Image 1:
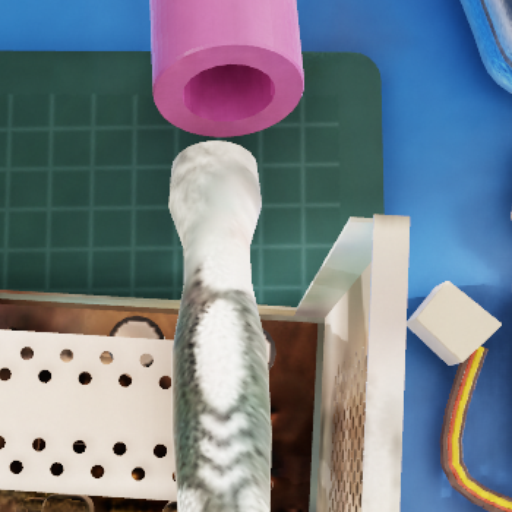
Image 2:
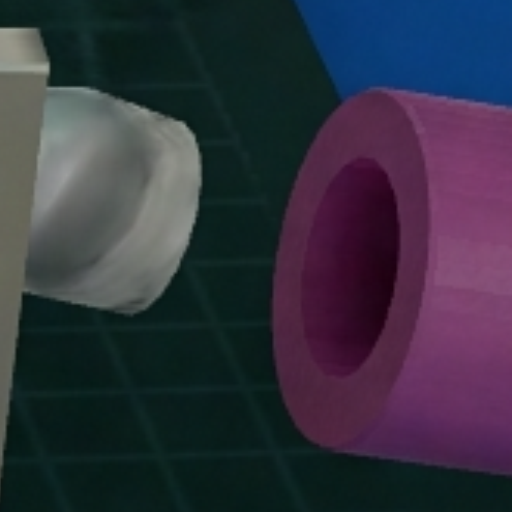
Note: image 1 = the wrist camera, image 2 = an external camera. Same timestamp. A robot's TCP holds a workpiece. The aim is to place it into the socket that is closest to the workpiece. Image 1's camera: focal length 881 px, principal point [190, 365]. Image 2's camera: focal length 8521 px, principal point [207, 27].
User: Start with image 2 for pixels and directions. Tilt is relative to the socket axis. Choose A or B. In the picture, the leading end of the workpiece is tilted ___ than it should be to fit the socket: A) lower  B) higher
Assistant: A
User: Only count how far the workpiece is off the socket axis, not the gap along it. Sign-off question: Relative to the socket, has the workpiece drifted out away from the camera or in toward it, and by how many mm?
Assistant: Out away from the camera, 3 mm
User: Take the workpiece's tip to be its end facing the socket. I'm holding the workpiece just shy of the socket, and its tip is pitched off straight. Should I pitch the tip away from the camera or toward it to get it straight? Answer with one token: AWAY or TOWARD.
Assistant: TOWARD
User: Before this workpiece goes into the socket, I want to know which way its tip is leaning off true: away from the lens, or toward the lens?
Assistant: Away from the lens
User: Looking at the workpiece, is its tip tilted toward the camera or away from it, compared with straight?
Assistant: away
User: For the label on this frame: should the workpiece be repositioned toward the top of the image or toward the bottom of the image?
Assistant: Bottom
